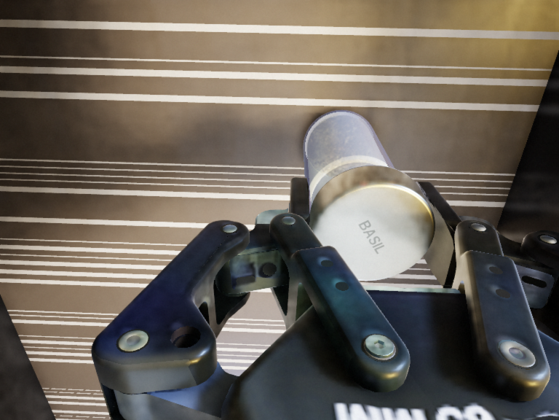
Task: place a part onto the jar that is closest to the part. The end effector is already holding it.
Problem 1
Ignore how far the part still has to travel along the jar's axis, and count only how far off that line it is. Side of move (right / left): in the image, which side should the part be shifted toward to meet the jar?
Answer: Left
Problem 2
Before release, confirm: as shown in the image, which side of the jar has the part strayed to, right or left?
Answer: Right
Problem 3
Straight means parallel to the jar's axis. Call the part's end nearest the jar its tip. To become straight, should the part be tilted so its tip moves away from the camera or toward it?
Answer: It should be tilted so its tip moves away from the camera.
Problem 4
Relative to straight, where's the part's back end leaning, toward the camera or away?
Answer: It's leaning away from the camera.
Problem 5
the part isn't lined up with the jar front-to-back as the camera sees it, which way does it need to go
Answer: back, away from the camera
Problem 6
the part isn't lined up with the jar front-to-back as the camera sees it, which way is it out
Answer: forward, toward the camera
